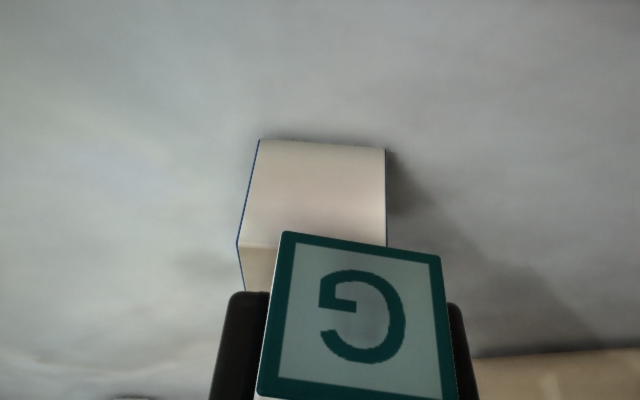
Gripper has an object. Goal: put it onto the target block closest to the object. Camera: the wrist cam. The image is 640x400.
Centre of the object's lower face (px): [346, 284]
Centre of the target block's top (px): [309, 287]
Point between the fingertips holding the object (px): [340, 321]
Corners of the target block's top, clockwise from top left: [233, 244], [389, 257], [371, 322], [246, 311]
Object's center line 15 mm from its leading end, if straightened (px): [342, 356]
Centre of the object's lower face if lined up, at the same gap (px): [309, 295]
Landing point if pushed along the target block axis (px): [346, 277]

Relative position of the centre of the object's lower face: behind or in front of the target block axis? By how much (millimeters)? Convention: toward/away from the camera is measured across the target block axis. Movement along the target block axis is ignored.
5.9 mm in front

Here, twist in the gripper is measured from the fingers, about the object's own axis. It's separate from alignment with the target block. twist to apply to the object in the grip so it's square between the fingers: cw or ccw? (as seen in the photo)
ccw

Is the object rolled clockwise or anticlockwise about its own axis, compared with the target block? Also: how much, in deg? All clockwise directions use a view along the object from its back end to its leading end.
7° clockwise

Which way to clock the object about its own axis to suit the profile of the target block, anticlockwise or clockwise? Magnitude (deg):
7° anticlockwise

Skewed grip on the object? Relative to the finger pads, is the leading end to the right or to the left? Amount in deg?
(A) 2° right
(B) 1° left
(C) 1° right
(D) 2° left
A

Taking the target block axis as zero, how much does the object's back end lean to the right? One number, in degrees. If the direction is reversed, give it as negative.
0

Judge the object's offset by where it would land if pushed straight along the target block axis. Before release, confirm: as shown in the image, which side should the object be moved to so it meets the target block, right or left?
Left

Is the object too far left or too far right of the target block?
right

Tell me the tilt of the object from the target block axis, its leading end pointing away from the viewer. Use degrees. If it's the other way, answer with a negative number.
5

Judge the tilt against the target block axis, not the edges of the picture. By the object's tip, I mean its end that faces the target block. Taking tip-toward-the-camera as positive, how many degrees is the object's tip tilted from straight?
-5 degrees
